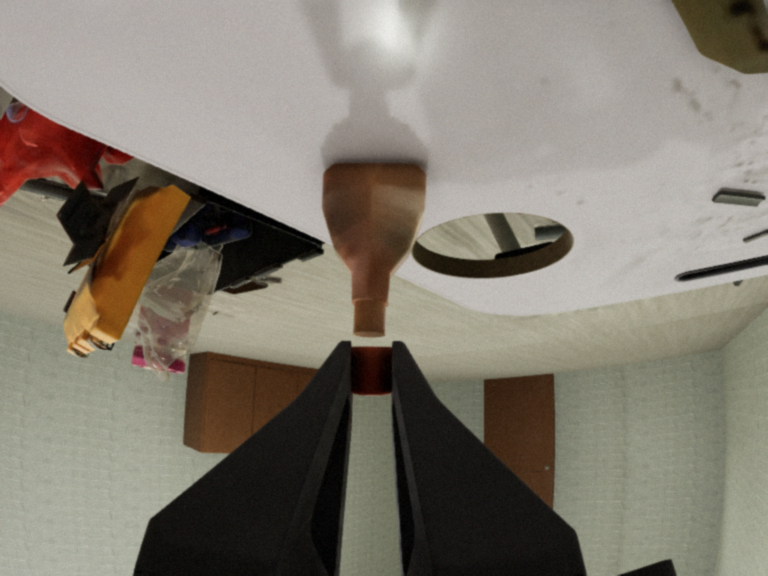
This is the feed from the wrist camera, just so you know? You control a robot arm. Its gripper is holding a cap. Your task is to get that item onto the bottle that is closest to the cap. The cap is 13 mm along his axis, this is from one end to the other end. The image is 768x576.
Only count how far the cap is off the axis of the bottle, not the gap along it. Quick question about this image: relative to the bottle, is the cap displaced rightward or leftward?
It's displaced rightward.

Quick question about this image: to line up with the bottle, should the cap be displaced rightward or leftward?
It should be displaced leftward.

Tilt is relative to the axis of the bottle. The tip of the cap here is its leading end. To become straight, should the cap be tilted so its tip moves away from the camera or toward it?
It should be tilted so its tip moves away from the camera.

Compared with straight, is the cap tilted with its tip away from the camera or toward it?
It's tilted with its tip toward the camera.
